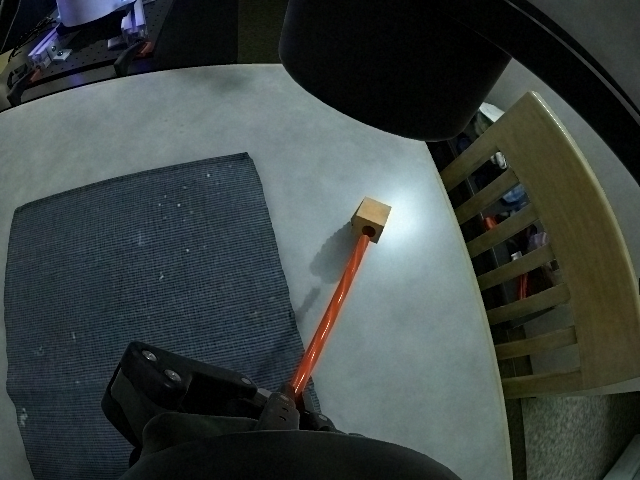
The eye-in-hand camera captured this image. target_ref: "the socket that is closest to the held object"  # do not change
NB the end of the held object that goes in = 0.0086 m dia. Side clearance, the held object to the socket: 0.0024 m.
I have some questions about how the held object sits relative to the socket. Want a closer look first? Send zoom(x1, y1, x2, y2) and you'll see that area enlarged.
zoom(320, 200, 420, 300)
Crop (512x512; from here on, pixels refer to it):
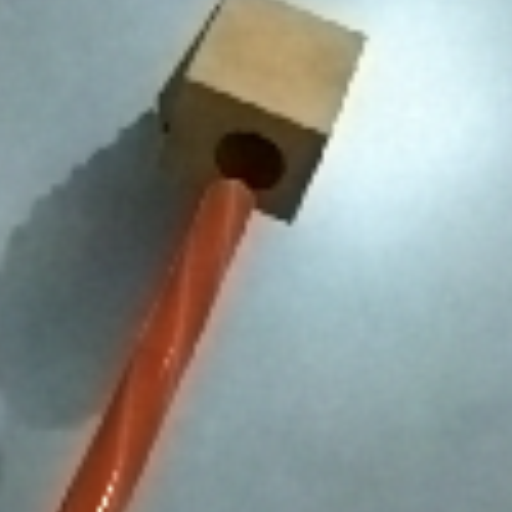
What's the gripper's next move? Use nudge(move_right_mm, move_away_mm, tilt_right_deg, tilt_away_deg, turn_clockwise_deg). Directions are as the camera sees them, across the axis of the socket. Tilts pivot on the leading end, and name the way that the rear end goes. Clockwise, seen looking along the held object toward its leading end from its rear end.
nudge(0.4, 2.2, 0, 2, 0)
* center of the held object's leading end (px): (231, 197)
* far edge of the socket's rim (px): (238, 186)
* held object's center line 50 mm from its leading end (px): (141, 401)
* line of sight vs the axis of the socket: 42 degrees
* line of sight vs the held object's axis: 42 degrees
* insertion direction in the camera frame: [0.38, -0.63, 0.67]
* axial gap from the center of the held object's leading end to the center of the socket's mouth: 13 mm
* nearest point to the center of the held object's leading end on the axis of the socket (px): (229, 206)
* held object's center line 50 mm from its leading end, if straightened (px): (137, 407)
